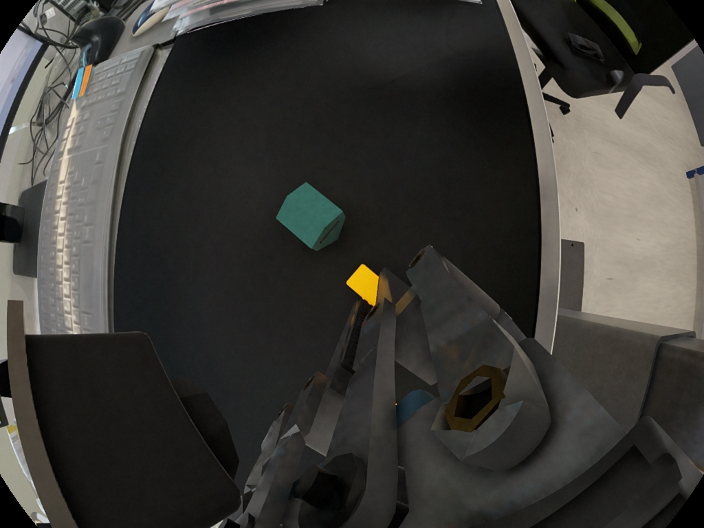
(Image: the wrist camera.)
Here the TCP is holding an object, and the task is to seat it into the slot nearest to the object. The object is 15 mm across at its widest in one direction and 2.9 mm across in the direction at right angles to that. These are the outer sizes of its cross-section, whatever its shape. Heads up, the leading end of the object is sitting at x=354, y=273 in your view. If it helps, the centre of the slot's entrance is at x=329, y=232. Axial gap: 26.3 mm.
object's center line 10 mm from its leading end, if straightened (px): x=367, y=284
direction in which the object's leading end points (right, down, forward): [-0.76, -0.64, 0.14]
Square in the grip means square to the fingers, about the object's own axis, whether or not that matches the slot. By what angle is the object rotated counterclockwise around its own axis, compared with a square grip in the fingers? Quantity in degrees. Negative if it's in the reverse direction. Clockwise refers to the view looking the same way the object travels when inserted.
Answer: -20
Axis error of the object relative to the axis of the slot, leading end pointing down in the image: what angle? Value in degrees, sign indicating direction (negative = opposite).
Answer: 0
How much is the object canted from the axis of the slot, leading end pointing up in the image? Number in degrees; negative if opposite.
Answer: 0
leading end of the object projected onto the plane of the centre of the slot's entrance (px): x=320, y=244
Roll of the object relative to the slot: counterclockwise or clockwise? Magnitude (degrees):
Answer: 8 degrees clockwise
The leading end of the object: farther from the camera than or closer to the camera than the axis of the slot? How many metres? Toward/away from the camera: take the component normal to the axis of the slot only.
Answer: Hard to tell from this view: somewhere between 0.002 m closer and 0.010 m farther. A closer look or another angle would help.
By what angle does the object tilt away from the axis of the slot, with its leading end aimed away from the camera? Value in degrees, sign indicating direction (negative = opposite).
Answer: 3
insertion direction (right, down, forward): [-0.76, -0.64, 0.09]
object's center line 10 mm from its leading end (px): x=367, y=284
